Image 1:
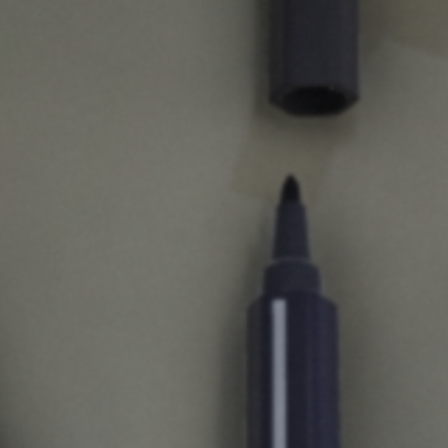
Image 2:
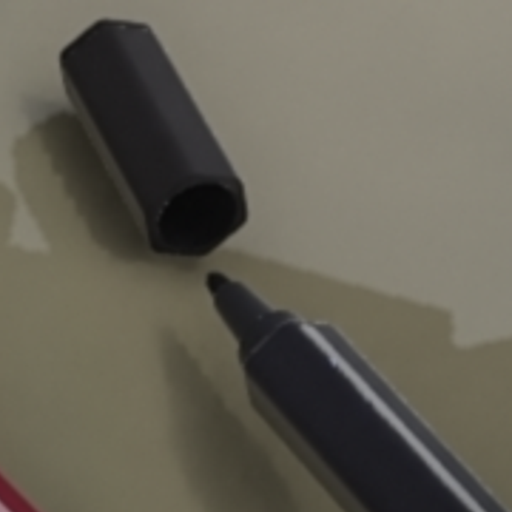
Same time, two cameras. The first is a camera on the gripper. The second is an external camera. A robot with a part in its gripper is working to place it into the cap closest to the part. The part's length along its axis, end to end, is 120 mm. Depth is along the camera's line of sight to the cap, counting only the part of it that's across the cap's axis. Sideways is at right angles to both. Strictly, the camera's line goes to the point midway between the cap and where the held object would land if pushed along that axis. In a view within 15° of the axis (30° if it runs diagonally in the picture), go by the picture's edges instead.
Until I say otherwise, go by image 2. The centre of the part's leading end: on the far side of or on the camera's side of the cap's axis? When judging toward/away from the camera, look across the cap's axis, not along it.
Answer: camera's side

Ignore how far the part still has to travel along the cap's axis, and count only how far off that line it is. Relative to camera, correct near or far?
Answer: Far

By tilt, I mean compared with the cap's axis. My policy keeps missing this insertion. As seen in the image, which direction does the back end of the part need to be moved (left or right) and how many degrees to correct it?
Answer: Left, 8 degrees

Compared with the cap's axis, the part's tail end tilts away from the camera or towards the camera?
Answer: towards

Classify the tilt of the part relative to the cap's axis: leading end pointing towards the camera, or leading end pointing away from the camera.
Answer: away

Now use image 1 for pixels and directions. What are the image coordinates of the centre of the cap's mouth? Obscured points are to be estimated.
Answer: (313, 101)

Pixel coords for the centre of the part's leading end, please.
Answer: (290, 174)

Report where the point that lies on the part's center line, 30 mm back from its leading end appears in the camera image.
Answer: (292, 405)

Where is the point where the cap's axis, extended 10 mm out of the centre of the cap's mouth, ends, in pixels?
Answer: (313, 178)

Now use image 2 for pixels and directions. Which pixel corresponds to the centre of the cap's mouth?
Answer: (197, 216)

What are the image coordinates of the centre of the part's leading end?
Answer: (208, 273)

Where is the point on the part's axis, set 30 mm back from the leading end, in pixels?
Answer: (355, 435)

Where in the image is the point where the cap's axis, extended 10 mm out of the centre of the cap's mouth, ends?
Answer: (234, 281)

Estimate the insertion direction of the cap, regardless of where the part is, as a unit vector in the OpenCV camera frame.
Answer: [-0.37, -0.63, 0.69]

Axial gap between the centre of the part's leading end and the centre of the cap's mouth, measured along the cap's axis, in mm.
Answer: 9.6 mm

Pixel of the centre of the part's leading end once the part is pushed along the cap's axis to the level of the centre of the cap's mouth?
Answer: (173, 211)

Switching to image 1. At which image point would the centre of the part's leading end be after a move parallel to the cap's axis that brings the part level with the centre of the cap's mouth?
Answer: (290, 100)
